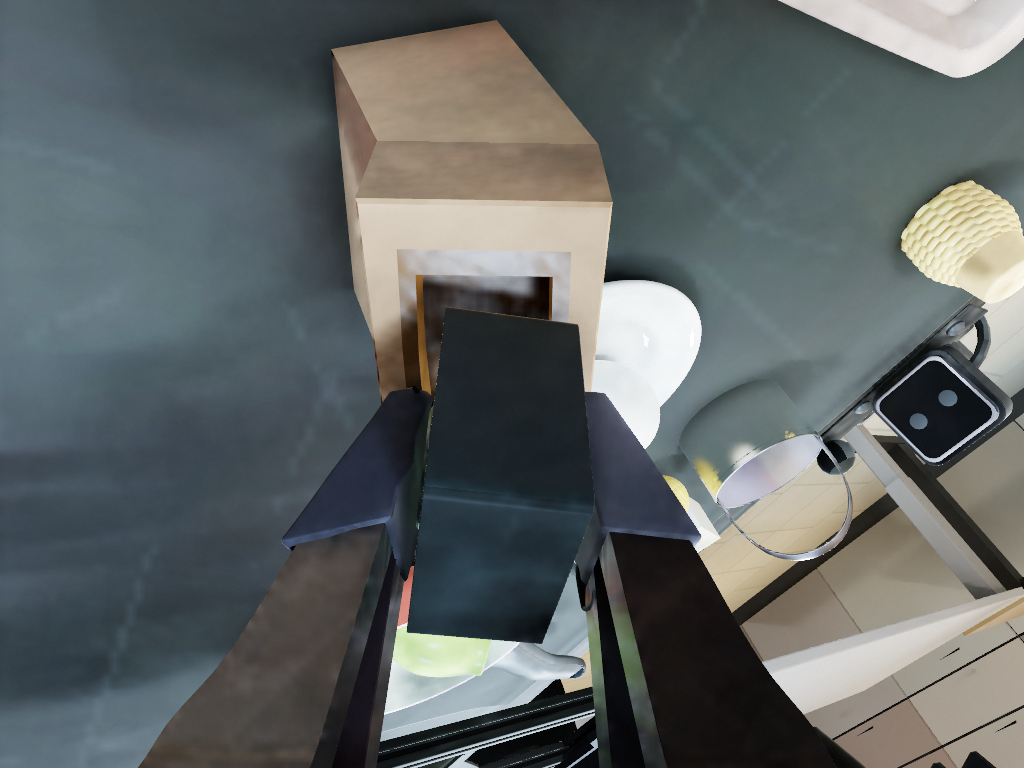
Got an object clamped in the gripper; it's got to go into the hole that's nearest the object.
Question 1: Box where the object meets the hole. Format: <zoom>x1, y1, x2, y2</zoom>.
<zoom>240, 160, 710, 630</zoom>
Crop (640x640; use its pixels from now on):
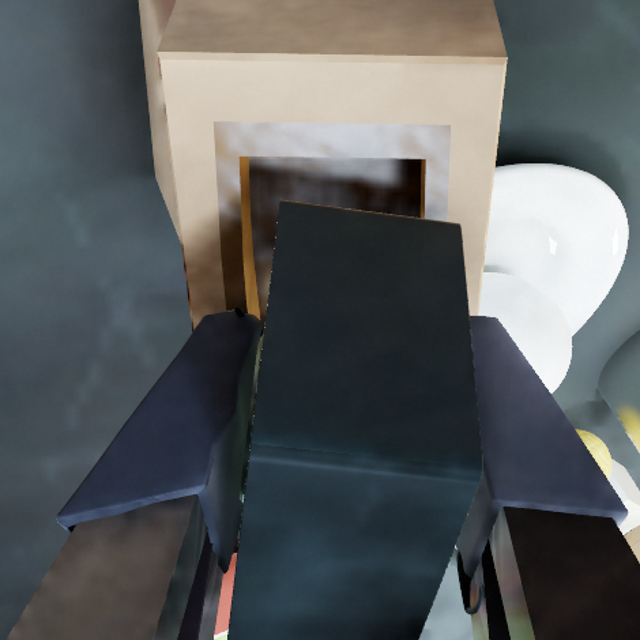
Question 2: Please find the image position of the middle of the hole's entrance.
(333, 283)
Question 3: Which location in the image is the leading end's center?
(348, 317)
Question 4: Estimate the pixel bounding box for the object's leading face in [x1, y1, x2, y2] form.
[255, 193, 460, 417]
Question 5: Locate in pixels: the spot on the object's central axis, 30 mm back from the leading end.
(341, 515)
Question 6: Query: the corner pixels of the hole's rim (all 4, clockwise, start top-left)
(234, 156), (430, 158), (415, 389), (253, 387)
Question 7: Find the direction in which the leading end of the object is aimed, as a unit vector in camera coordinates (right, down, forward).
[0.01, -0.69, 0.73]
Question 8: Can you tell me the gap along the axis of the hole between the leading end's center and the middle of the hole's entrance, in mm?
4.9 mm
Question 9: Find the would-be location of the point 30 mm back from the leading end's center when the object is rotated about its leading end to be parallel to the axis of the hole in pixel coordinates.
(344, 502)
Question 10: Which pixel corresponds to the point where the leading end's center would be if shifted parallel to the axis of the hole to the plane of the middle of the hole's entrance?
(349, 293)
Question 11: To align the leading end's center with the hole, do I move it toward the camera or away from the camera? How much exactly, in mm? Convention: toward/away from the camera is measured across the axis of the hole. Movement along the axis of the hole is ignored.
Toward, 1.5 mm
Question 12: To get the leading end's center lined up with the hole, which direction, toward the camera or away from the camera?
Toward
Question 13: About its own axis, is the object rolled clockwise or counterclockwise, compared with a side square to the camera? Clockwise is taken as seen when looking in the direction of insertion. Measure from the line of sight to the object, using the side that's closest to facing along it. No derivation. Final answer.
Clockwise
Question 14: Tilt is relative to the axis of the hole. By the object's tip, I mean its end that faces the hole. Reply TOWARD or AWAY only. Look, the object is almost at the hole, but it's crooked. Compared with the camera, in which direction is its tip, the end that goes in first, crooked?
TOWARD
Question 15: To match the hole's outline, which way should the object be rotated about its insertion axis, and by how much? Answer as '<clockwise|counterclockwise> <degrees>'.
counterclockwise 8
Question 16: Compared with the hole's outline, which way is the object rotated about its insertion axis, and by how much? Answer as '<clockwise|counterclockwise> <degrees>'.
clockwise 8
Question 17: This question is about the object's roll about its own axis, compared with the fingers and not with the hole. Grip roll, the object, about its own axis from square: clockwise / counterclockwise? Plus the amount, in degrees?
Clockwise, 7°
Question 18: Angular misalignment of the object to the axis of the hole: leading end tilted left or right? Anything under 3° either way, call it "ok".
ok
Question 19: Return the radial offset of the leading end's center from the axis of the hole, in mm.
2.6 mm
